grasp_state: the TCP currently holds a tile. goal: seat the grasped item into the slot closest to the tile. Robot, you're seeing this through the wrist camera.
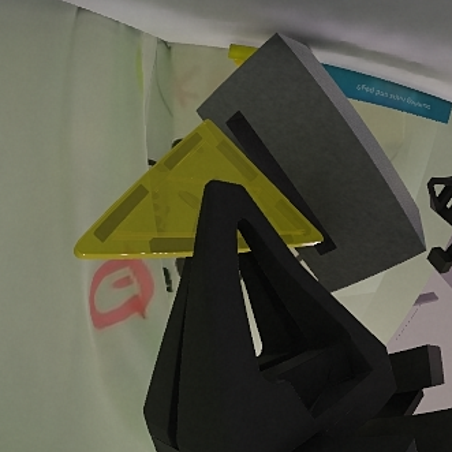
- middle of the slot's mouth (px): [281, 185]
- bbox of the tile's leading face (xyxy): [200, 117, 324, 241]
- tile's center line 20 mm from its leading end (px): [250, 215]
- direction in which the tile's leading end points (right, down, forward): [0.28, -0.54, 0.79]
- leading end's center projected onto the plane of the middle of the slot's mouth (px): [274, 177]
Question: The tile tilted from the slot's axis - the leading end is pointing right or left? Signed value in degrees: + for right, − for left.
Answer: -6
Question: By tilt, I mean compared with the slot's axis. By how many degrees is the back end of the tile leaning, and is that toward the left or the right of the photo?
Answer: 6°, toward the right.
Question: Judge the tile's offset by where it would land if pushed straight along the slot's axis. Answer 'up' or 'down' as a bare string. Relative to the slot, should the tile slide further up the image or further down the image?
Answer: down
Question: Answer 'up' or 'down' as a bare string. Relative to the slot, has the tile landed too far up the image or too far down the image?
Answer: up
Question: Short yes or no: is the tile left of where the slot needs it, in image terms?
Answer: Yes
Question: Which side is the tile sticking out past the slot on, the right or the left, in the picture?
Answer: left
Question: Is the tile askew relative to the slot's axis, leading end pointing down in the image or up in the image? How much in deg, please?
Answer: 15° up
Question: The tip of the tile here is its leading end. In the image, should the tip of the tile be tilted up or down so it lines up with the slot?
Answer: down
